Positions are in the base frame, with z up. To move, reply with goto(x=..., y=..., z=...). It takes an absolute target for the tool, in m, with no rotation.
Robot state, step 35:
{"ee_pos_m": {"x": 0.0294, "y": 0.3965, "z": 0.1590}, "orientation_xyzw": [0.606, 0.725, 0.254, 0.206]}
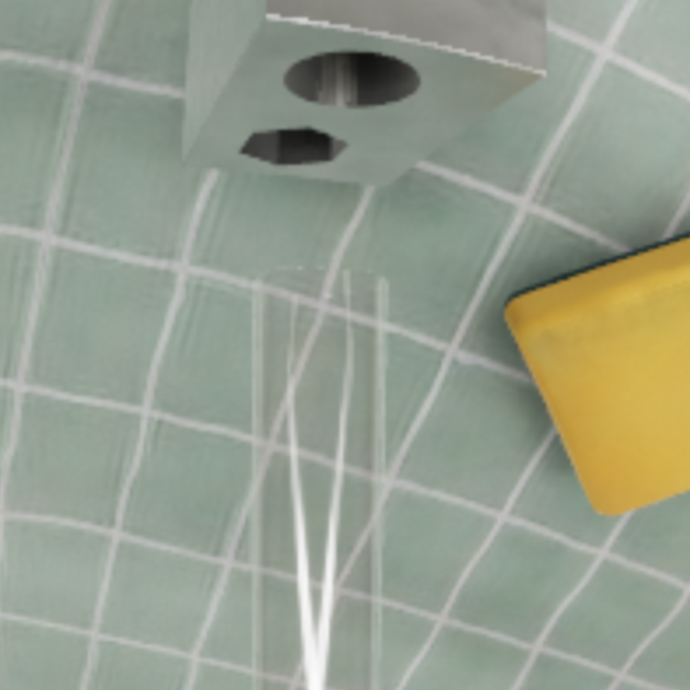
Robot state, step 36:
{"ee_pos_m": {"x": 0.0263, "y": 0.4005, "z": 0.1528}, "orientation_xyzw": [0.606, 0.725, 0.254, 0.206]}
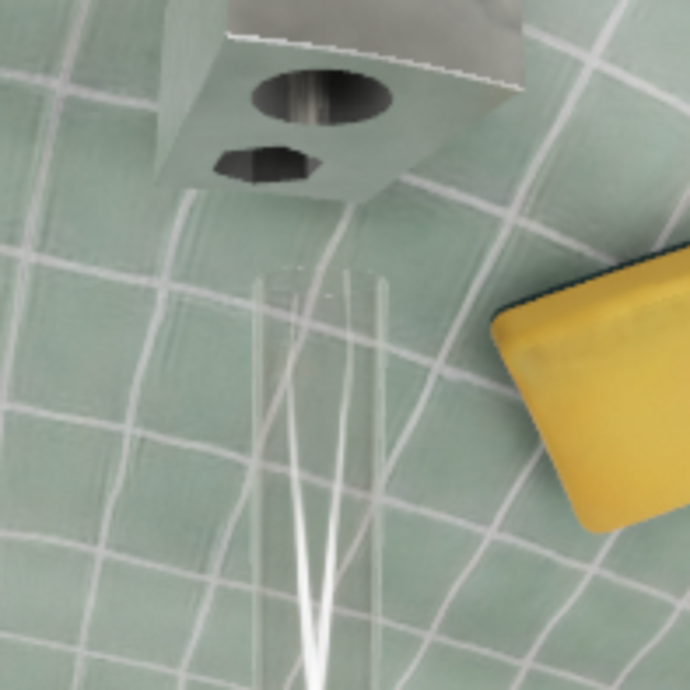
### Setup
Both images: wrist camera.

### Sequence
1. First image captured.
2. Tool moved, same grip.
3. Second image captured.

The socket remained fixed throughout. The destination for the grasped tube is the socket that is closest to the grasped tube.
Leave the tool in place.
goto(x=0.0263, y=0.4005, z=0.1528)
